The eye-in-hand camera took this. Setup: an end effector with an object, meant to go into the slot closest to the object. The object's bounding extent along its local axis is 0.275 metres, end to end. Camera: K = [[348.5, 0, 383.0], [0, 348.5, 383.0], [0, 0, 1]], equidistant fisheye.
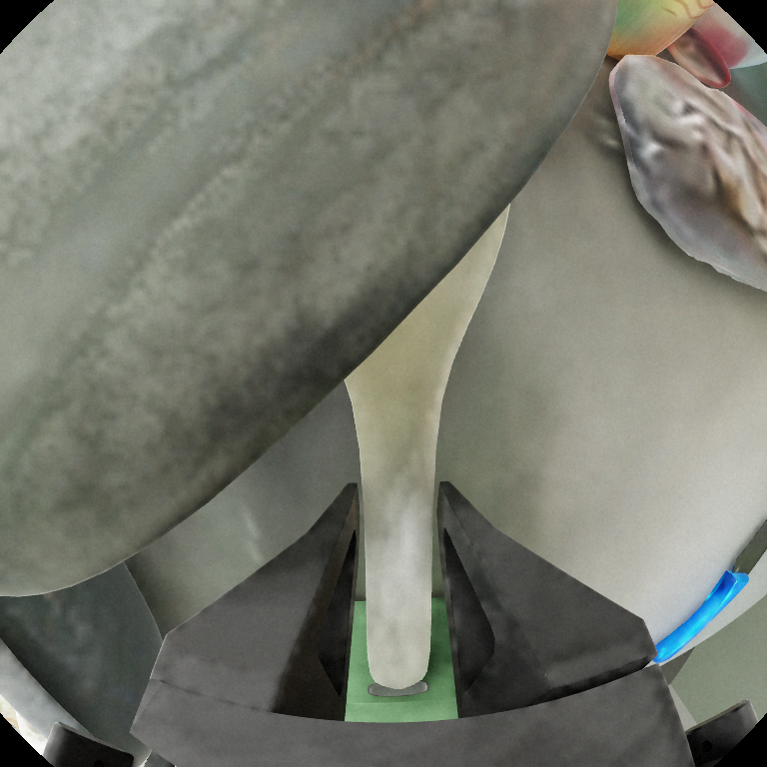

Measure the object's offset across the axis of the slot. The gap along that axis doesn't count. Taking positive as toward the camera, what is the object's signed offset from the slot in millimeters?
-2 mm
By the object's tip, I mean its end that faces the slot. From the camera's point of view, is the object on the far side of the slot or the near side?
The far side
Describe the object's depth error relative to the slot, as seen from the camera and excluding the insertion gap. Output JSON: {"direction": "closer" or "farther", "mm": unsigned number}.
{"direction": "farther", "mm": 2}
